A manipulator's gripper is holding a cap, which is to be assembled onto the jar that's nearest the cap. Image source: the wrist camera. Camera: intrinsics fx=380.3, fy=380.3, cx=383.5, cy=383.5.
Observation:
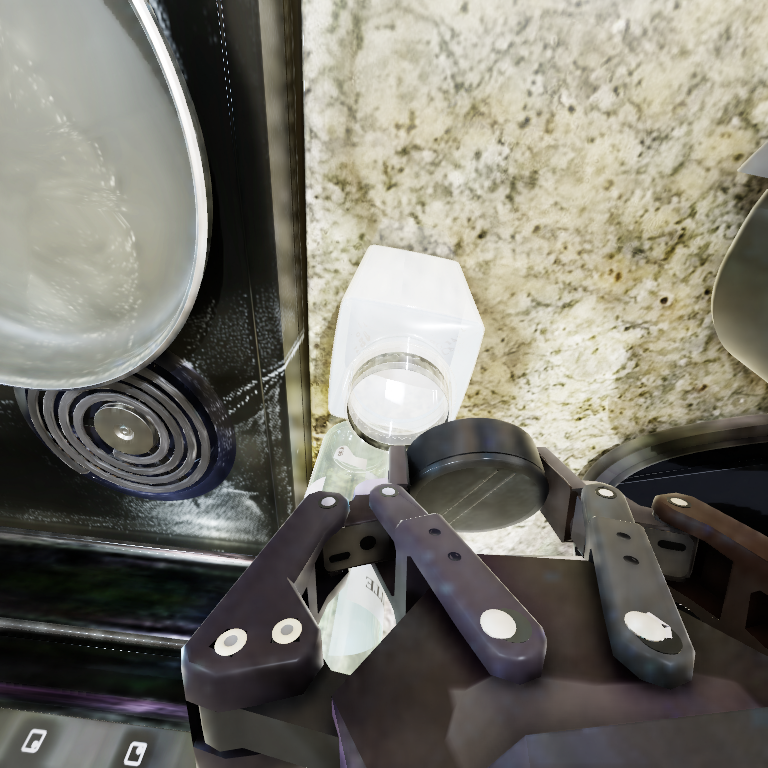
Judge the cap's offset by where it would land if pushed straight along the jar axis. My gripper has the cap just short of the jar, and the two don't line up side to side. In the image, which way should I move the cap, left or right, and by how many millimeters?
Left, 29.6 mm

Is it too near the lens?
No

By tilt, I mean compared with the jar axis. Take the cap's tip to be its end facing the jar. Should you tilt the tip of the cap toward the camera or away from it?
away

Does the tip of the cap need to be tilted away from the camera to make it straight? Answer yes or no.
yes

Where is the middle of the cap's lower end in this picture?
x=468, y=459

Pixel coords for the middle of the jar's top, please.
x=397, y=413

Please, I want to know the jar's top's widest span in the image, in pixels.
109

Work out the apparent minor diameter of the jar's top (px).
88

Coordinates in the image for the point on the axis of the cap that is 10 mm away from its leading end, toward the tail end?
x=472, y=480

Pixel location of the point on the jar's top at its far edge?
x=402, y=454

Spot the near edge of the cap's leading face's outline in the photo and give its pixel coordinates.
x=471, y=416

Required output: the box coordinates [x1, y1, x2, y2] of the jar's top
[343, 366, 452, 454]

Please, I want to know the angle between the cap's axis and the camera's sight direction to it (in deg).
55

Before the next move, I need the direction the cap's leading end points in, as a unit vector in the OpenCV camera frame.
[0.02, -0.69, 0.73]

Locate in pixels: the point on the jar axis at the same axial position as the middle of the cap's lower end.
x=395, y=437

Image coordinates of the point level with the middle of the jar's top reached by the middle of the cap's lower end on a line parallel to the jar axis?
x=464, y=435

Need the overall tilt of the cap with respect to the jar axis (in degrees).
12
